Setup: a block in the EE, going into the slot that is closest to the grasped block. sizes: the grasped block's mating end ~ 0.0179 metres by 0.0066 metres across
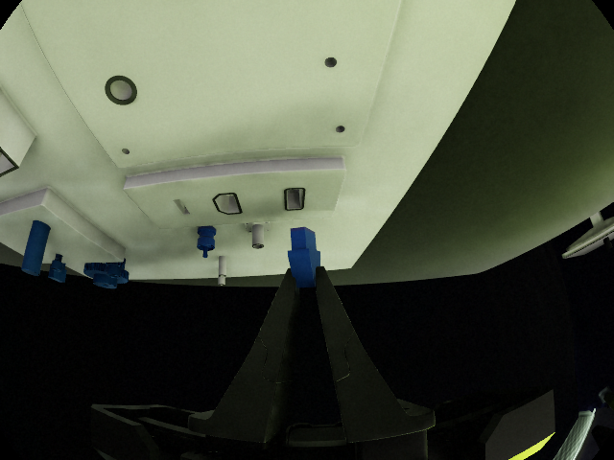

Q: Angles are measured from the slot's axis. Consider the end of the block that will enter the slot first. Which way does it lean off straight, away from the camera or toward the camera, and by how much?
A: Toward the camera, 15.3°
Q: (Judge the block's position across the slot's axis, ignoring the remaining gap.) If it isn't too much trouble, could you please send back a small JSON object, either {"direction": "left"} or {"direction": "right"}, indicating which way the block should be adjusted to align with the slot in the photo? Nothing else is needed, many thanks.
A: {"direction": "left"}
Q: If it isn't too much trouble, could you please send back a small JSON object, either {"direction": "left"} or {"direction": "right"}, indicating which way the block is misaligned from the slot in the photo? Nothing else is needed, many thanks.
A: {"direction": "right"}
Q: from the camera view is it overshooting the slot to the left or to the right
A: to the right
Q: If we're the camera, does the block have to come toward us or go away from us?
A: away from us
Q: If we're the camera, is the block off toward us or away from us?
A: toward us
